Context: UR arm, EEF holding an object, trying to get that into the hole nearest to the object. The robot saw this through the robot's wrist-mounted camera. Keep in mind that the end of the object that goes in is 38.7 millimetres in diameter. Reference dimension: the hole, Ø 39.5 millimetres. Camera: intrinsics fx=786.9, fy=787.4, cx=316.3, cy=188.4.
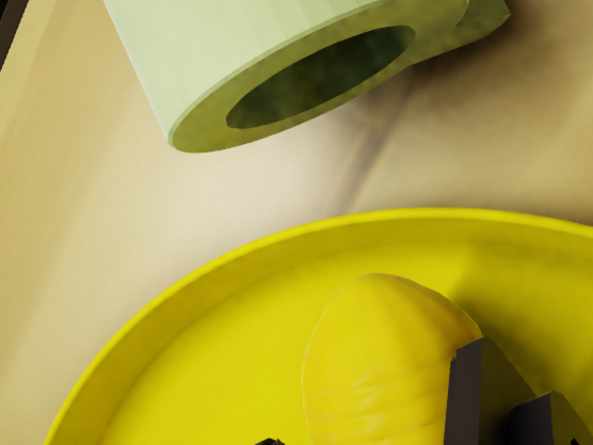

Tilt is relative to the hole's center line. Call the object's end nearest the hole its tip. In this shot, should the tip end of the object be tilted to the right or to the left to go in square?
It should be tilted to the left.
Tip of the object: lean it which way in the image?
Left
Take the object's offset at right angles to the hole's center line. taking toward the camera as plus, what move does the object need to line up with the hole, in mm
+7.0 mm
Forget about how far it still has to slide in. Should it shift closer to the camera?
Yes
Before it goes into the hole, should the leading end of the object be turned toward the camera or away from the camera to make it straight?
away
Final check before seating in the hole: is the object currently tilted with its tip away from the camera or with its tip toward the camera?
It is tilted with its tip 2° toward the camera.
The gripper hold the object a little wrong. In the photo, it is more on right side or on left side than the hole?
Left side
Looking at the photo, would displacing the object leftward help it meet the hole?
No
